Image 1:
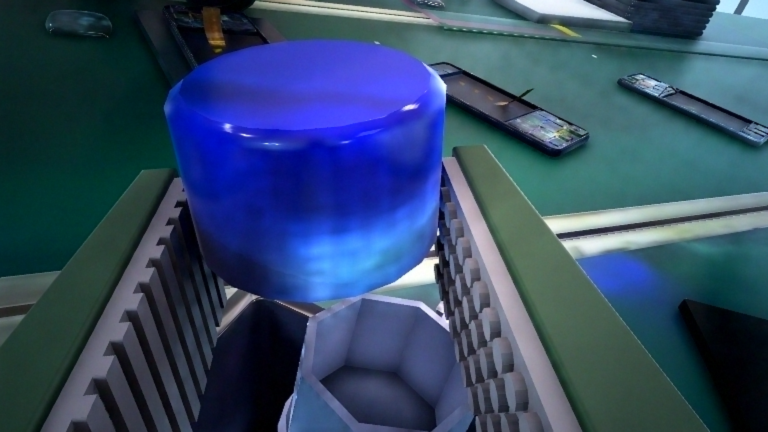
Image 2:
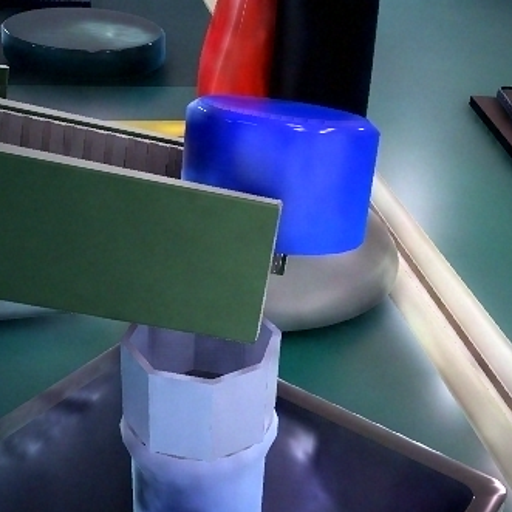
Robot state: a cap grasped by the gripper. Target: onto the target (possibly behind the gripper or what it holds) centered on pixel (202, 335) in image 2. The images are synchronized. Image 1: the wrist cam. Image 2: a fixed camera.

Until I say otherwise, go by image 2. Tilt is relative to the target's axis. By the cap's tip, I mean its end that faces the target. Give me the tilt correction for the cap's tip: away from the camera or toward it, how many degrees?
Away from the camera, 13°

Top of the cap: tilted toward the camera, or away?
Away

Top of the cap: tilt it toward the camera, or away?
Toward

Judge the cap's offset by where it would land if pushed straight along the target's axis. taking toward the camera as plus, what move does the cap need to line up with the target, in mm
+12.3 mm

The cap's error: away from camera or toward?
Away from the camera.

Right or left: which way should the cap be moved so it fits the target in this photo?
left

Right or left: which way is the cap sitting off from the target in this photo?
right

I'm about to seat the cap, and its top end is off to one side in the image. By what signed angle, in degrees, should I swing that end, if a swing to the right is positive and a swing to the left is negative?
-3°
